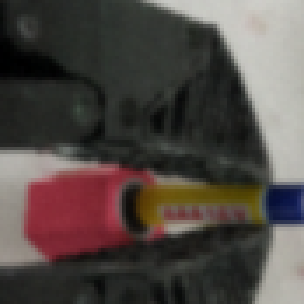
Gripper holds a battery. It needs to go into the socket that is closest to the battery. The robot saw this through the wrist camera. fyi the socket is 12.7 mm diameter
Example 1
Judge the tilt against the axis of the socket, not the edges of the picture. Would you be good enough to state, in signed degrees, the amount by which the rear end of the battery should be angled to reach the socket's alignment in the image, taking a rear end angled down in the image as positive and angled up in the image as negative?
-6°

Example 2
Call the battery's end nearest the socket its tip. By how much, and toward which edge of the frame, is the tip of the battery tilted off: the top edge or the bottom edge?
6° toward the top edge
